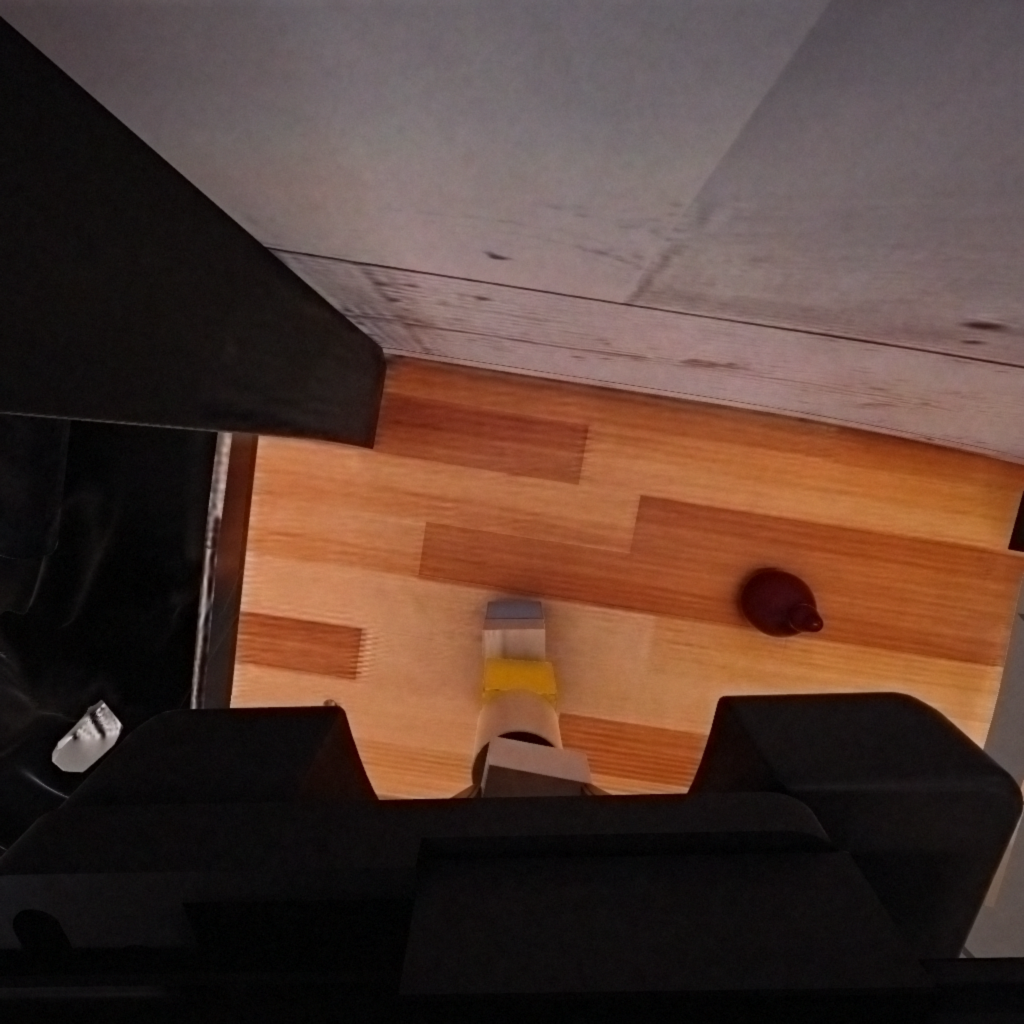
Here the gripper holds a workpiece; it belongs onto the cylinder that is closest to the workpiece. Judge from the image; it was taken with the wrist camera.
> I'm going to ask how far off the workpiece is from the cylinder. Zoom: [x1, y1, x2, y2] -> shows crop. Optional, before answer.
[420, 670, 600, 850]
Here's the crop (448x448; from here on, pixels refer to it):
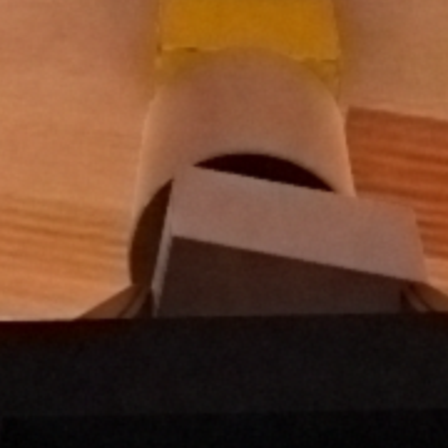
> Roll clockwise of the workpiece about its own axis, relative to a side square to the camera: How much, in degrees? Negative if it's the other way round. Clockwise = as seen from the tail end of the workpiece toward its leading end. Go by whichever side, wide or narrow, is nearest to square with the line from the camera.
13.4
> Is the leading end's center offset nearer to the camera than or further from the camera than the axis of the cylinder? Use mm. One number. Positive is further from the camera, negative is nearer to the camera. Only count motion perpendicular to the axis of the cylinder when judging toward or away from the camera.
1
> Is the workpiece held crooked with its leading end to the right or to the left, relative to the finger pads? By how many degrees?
Left, 0.3 degrees
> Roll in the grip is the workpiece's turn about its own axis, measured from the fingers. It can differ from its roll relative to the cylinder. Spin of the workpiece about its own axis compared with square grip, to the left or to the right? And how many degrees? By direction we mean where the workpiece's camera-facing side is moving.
Right, 12.9 degrees
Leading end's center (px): [272, 292]
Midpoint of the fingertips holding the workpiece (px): [267, 315]
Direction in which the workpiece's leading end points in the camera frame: [0.01, -0.11, 0.99]
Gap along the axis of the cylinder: 5 mm
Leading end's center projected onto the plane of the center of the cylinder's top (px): [270, 266]
